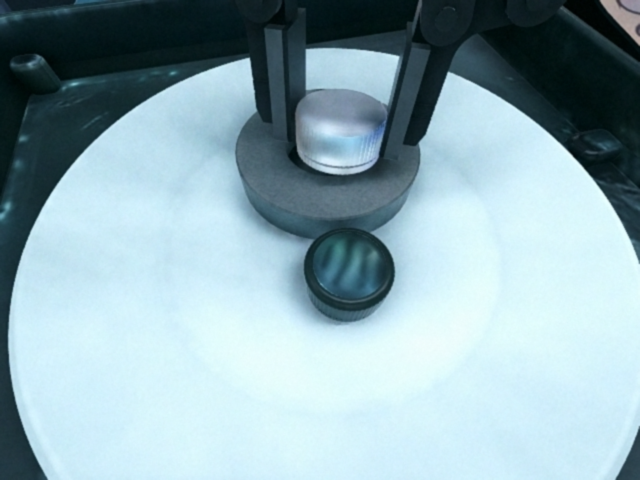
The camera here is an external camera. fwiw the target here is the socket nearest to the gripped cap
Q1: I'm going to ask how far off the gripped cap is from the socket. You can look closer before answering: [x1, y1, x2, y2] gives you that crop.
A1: [240, 50, 430, 240]
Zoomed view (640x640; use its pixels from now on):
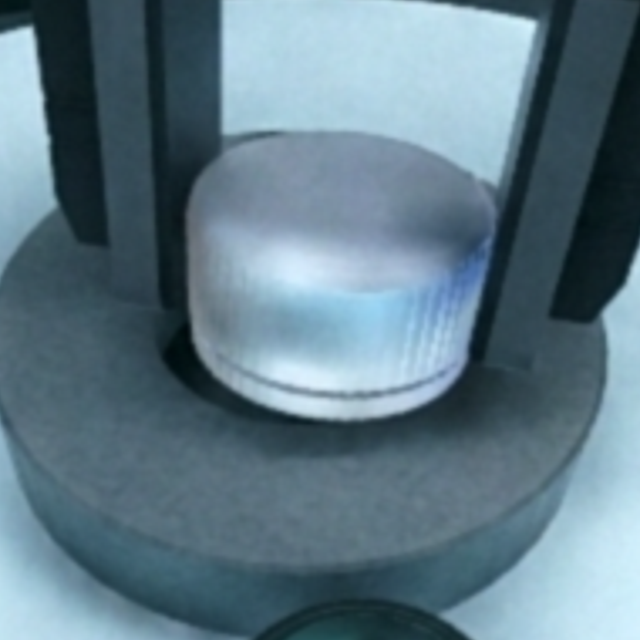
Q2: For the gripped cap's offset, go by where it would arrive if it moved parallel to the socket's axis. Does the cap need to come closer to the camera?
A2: No.
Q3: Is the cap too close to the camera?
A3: Yes.
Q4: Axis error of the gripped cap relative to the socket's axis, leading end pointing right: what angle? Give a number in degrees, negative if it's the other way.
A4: -1.5
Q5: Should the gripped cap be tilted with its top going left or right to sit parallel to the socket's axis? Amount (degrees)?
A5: 1.5° left
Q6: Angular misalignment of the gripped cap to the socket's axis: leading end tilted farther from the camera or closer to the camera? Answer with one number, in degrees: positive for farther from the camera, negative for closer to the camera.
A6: -9.8
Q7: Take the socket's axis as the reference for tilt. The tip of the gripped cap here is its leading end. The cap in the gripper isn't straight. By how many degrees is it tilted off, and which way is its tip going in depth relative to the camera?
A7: 9.8°, tip toward the camera
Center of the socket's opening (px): [296, 315]
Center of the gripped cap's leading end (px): [329, 335]
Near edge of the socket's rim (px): [288, 424]
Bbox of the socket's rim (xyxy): [151, 220, 441, 424]
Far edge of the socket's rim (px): [303, 220]
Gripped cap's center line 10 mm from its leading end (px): [338, 256]
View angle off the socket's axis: 48.1°
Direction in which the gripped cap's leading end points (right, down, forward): [-0.05, 0.65, 0.76]
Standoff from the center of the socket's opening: 3.0 mm
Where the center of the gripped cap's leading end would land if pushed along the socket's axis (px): [328, 354]
